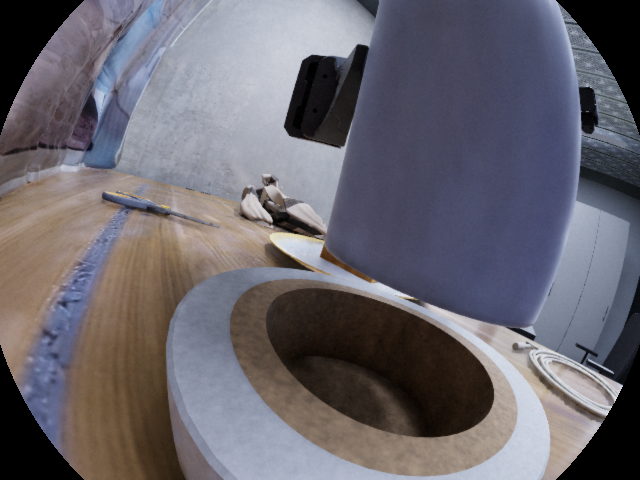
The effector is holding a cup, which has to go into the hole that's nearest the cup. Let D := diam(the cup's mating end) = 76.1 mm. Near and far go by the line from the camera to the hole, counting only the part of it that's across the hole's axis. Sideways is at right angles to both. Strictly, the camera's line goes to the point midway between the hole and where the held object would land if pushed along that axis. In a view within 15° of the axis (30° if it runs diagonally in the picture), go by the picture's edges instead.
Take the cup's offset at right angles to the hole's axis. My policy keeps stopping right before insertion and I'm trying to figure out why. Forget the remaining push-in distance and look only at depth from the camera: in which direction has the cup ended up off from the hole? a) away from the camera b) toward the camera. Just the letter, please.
a
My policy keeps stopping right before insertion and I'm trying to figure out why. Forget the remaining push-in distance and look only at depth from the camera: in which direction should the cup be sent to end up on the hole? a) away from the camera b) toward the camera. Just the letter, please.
b
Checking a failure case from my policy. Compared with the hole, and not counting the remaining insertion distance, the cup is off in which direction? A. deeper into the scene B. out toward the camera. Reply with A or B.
A
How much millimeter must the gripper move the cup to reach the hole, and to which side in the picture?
4 mm to the left
